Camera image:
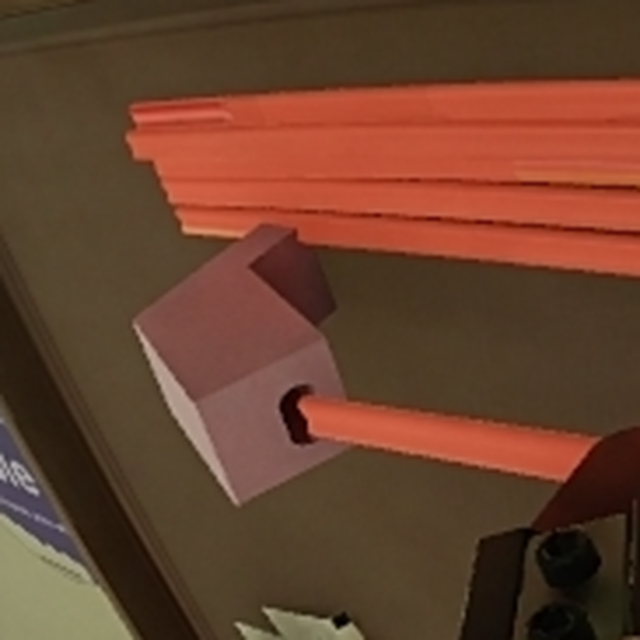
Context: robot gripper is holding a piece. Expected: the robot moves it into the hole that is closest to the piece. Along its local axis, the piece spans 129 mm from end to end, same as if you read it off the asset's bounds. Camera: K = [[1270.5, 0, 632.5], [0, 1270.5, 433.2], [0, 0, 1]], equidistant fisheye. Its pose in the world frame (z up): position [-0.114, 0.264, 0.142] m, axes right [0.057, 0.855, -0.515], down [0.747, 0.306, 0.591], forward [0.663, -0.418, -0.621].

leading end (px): (310, 415)
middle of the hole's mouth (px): (304, 415)
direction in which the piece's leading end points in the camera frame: [-0.74, -0.10, 0.66]
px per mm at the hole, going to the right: 6.0
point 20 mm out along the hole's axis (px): (350, 464)
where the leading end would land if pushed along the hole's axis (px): (298, 402)
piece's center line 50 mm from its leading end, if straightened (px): (451, 562)
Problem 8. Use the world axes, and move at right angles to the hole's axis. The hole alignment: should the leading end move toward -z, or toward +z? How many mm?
0.0 mm
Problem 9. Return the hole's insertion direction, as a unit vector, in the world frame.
[0.18, -0.90, -0.40]
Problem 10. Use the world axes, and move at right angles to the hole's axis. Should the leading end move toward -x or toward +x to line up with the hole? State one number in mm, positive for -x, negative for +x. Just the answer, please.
-2.4
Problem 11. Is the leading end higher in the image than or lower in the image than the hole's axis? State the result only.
higher
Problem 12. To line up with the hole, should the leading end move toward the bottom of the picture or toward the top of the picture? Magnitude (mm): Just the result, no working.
down, 2.3 mm
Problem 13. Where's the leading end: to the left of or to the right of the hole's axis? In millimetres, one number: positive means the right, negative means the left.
-0.7
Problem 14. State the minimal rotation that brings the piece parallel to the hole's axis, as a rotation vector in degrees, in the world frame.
[18, 7, -7]
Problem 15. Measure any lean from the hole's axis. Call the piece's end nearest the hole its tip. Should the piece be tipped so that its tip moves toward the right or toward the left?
Its tip should move toward the right.
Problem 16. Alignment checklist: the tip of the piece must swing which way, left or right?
right
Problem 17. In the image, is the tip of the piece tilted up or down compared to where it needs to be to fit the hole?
down
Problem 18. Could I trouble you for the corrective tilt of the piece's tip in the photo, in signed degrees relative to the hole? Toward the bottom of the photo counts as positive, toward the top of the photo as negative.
-12°
